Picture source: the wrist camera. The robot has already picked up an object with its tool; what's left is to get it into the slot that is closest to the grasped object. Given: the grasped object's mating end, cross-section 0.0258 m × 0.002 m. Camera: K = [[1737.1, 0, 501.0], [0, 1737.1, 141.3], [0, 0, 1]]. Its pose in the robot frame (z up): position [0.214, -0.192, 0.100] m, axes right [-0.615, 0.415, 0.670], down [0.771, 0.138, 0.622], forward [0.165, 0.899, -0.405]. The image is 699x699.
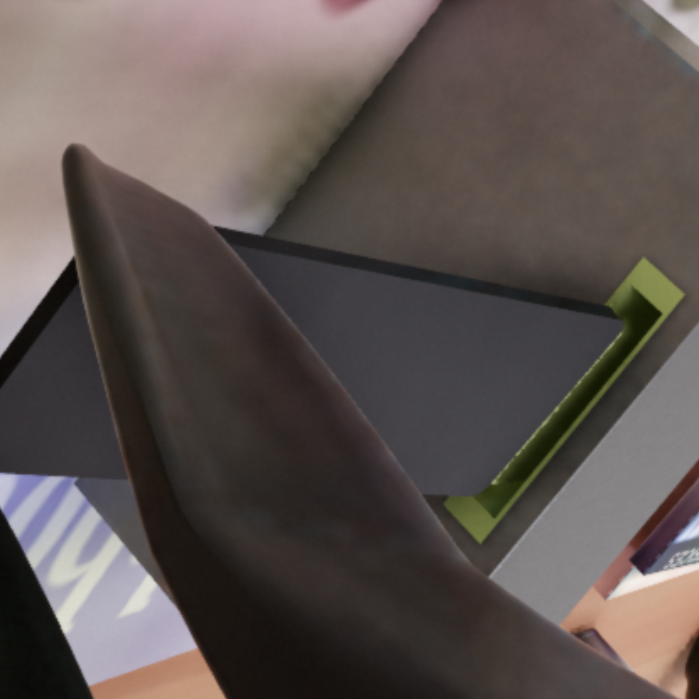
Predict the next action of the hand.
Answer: Swing the object's back end 3.7° down in the image and 13.2° toward the camera, pivoting on its leading end. Roll it 3.8° counterclockwise, as seen from its back end. Then slide it straight in.
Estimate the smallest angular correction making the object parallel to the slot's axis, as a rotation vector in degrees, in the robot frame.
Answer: [-12, 0, -6]
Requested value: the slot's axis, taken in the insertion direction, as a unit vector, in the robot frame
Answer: [0.00, 1.00, 0.00]
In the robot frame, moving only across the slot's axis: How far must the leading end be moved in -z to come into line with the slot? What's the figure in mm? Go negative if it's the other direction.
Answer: 0.0
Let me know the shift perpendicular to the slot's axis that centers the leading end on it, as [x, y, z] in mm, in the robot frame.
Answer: [-0.3, 0.0, 0.0]
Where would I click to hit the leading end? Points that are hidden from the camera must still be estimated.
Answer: (550, 403)
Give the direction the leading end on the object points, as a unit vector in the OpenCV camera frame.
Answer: [0.61, 0.19, 0.77]
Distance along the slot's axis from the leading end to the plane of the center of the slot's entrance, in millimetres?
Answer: 2.7 mm
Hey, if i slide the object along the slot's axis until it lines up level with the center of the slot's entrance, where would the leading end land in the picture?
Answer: (560, 403)
